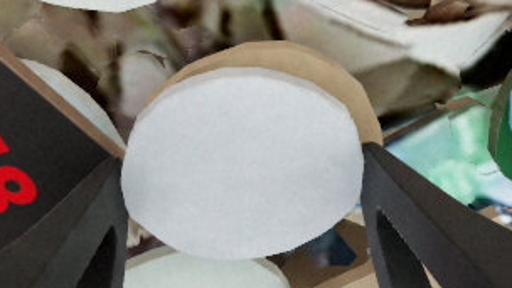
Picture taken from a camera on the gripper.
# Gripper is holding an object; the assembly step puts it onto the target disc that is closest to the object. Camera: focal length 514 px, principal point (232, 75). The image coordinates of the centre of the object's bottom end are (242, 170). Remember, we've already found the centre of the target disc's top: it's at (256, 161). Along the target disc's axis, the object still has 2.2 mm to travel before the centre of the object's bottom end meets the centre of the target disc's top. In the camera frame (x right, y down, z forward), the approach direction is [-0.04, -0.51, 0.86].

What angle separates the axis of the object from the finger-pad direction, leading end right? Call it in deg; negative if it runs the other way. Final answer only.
-1
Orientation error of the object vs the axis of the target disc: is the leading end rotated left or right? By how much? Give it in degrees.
0°
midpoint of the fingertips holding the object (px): (242, 170)
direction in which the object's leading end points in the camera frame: [-0.05, -0.52, 0.85]
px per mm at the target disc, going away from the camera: 3.3
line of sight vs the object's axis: 42°
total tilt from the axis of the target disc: 0°
